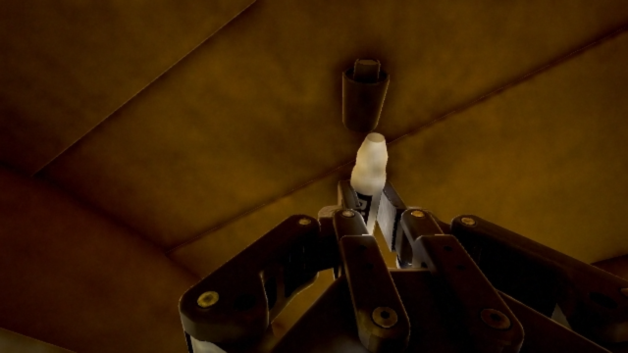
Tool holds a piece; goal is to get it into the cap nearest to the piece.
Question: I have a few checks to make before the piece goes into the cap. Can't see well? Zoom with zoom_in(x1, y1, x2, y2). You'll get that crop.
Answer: zoom_in(300, 90, 440, 230)
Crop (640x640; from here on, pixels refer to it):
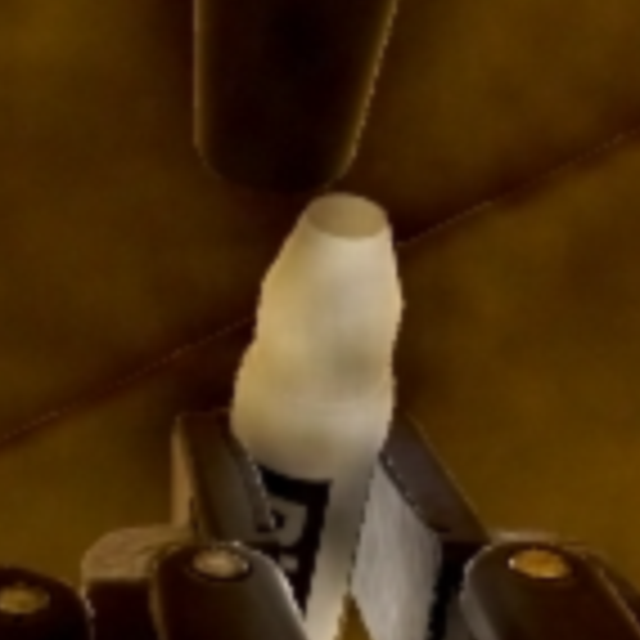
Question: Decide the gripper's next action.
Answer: Shift the piece 7.9 mm left and 1.9 mm to the far side. Then guide it straight in.
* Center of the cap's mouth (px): (274, 150)
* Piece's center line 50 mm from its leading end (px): (284, 554)
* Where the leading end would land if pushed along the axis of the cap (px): (354, 170)
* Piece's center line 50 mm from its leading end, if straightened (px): (286, 557)
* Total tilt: 1°
